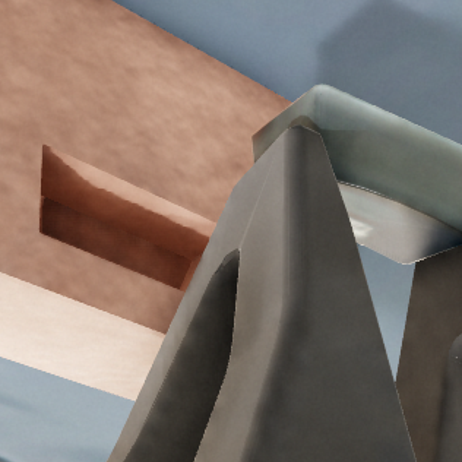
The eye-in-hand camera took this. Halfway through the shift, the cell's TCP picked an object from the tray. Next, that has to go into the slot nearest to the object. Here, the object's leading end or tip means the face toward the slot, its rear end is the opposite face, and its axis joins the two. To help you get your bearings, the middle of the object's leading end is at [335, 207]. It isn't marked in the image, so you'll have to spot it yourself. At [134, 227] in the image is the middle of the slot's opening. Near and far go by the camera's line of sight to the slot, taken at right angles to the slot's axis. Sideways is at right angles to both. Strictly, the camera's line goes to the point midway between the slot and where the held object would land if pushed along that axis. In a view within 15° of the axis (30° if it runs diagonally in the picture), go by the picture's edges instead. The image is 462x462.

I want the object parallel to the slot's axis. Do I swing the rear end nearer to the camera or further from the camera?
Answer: Further
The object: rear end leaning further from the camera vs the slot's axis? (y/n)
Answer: No
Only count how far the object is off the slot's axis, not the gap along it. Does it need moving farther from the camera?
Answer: No.
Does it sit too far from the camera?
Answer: Yes.
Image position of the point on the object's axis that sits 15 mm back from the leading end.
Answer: [403, 166]
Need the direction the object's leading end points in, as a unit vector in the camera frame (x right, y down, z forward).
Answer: [-0.53, 0.42, 0.73]
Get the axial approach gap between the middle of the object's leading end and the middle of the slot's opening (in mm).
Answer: 22.3 mm
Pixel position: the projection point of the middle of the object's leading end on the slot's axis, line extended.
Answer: [230, 149]
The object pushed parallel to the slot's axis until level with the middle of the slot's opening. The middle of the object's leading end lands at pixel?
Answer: [235, 274]
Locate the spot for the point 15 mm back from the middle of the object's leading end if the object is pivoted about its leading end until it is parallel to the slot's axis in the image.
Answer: [416, 152]
